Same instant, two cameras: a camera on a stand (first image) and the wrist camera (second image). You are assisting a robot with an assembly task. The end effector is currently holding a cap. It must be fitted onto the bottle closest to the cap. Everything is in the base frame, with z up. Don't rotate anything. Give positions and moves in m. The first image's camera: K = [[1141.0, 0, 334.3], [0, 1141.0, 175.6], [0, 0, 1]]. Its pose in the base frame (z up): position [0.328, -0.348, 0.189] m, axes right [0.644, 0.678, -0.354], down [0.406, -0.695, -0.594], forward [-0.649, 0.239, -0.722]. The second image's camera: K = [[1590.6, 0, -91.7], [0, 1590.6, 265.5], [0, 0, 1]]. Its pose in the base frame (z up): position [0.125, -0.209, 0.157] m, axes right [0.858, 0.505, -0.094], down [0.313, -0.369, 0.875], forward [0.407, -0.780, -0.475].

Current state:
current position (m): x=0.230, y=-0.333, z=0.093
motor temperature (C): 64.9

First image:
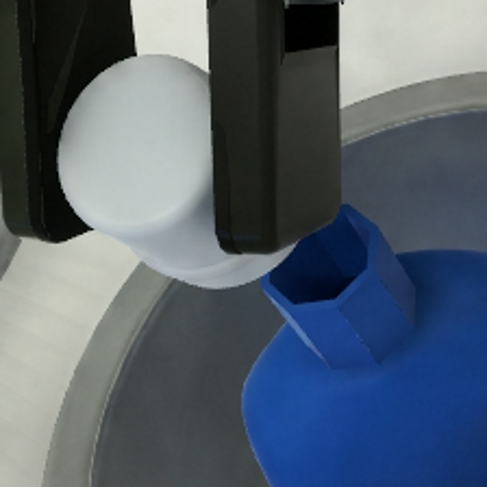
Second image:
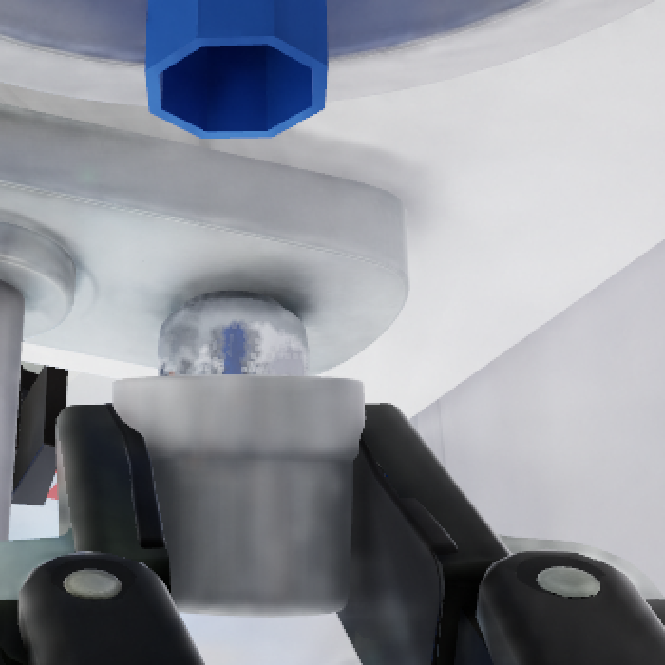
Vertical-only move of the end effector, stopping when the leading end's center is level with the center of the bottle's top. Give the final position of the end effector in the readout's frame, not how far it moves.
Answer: x=0.230, y=-0.333, z=0.063

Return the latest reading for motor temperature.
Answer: 64.9 C
